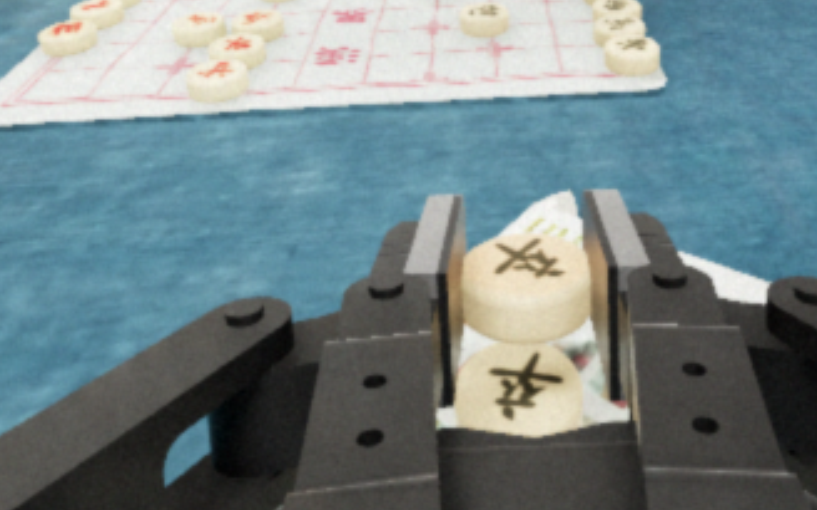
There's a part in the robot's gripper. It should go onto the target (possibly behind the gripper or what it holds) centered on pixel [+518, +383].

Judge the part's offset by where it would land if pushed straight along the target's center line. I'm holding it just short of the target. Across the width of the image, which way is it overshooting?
To the right.

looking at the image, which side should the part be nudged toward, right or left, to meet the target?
left

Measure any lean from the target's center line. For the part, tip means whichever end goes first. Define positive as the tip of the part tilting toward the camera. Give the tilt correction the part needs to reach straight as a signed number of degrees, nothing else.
-11.3

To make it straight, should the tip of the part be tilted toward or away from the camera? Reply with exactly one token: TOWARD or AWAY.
AWAY

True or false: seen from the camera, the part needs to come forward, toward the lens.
True
